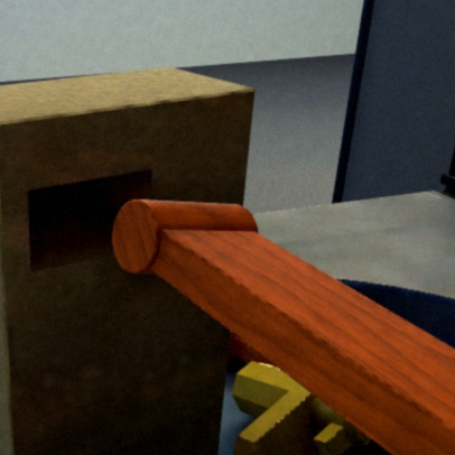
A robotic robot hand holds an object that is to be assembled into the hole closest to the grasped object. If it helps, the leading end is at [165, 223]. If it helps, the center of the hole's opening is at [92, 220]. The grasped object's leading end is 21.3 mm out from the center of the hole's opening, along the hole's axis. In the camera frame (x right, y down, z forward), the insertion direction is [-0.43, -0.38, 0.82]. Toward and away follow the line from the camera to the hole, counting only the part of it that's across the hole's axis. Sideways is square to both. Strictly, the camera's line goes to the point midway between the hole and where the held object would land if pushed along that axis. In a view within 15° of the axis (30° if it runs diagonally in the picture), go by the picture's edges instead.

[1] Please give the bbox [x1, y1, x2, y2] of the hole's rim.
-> [27, 169, 152, 272]

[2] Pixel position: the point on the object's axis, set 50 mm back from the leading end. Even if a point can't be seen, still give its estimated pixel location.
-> [358, 352]

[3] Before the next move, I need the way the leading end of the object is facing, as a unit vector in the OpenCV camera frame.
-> [-0.46, -0.45, 0.76]

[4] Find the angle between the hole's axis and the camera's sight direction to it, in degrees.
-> 35 degrees

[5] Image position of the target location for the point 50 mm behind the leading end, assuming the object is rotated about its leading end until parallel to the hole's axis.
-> [354, 332]

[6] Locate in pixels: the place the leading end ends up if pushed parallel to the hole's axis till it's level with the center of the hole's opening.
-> [112, 193]

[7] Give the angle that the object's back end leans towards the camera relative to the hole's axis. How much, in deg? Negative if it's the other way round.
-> -5

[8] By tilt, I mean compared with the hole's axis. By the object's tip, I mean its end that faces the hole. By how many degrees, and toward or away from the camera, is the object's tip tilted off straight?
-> 5 degrees, toward the camera.

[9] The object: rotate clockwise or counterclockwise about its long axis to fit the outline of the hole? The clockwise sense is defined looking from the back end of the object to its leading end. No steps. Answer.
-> counterclockwise

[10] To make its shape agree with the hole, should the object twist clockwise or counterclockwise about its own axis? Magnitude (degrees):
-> counterclockwise, 13 degrees

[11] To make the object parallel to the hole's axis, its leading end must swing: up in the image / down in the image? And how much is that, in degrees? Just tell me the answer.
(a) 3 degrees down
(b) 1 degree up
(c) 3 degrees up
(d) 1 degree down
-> a

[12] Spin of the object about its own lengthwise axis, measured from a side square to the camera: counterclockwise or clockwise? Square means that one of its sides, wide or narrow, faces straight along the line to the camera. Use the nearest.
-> counterclockwise

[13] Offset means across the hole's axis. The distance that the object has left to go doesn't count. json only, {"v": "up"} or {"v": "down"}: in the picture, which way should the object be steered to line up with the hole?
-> {"v": "down"}

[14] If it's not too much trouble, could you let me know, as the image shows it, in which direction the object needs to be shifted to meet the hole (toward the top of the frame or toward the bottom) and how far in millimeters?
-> Toward the bottom of the frame, 7.6 mm

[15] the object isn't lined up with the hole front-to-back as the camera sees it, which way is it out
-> back, away from the camera

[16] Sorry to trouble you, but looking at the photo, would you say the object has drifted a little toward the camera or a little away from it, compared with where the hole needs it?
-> away
